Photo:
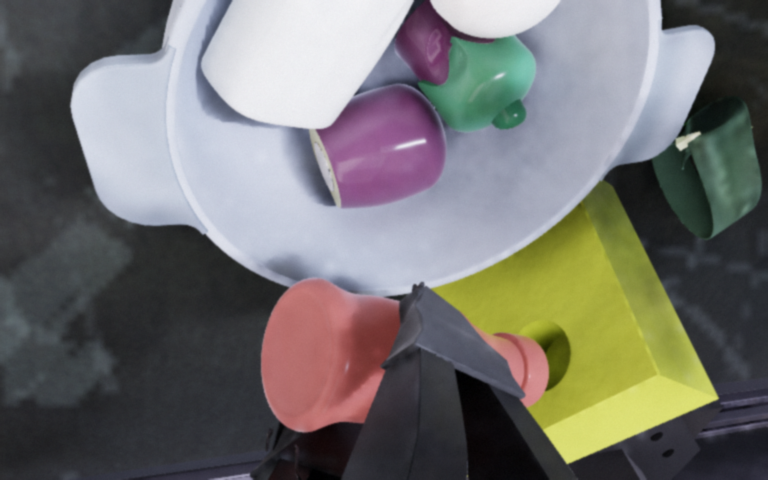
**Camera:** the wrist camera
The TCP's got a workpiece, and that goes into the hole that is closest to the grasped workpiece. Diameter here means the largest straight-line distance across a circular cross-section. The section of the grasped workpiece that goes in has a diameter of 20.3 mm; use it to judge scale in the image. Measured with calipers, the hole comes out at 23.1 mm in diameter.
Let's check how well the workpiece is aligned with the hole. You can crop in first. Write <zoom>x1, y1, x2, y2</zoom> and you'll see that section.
<zoom>348, 60, 768, 480</zoom>
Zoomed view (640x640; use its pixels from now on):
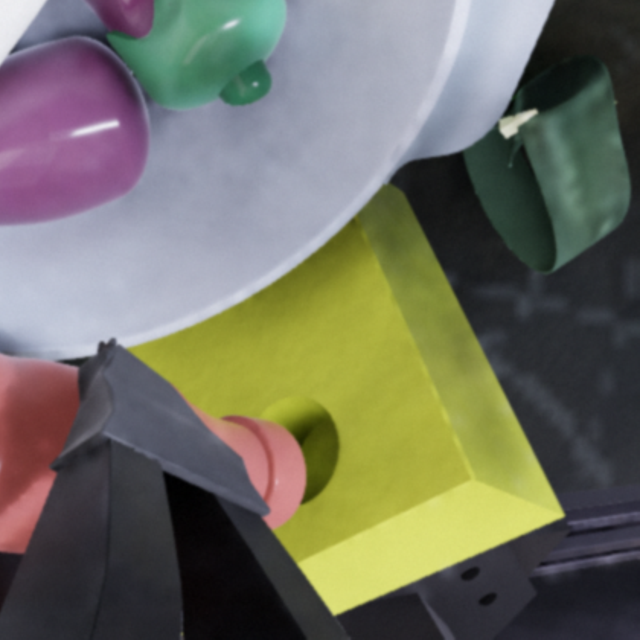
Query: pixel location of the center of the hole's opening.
(290, 450)
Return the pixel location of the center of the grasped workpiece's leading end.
(263, 474)
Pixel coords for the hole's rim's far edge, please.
(248, 437)
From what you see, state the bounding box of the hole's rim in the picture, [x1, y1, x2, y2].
[246, 396, 339, 507]
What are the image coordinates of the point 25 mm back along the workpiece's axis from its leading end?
(170, 466)
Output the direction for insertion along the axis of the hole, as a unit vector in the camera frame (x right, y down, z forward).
[0.74, 0.32, 0.59]
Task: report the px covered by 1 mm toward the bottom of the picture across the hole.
4.8
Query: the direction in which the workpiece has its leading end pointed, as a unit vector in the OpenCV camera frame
[0.76, 0.18, 0.62]
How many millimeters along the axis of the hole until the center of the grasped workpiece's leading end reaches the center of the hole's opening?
20.1 mm
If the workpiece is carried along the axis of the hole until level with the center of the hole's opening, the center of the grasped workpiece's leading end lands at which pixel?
(326, 494)
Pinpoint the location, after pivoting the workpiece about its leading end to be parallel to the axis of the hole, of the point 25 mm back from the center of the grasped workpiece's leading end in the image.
(173, 445)
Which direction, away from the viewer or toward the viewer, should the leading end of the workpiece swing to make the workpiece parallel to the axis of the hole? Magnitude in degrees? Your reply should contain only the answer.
1.8° toward
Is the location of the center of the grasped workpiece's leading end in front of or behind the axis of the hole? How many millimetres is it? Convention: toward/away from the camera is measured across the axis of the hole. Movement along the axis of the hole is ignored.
11.3 mm in front
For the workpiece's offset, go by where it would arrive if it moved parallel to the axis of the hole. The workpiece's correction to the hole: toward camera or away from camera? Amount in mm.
Away from camera, 11.3 mm.
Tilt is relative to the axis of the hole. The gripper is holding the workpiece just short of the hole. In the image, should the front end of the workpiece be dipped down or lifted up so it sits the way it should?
down
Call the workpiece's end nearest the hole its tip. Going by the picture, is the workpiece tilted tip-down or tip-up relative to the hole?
tip-up
